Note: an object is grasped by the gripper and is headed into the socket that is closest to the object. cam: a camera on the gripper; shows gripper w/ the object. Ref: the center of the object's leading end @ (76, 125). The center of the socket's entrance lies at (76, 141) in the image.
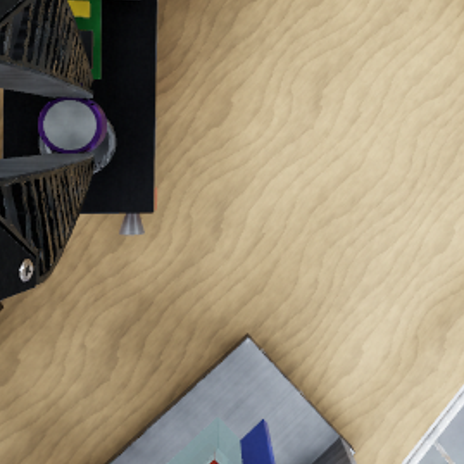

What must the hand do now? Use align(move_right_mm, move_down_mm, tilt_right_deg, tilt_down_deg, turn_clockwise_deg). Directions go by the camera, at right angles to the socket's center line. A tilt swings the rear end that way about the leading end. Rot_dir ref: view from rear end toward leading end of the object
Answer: align(-2.3, 5.1, 0, 0, 0)
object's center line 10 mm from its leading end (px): (70, 125)
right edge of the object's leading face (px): (107, 125)
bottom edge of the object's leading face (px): (76, 154)
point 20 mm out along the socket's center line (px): (62, 142)
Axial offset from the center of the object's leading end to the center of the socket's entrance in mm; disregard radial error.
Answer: Can't tell exactly when looking along the axis: probably 7 to 31 mm. A look from the side would settle it.
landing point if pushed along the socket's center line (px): (83, 125)
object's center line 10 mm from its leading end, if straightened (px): (69, 125)
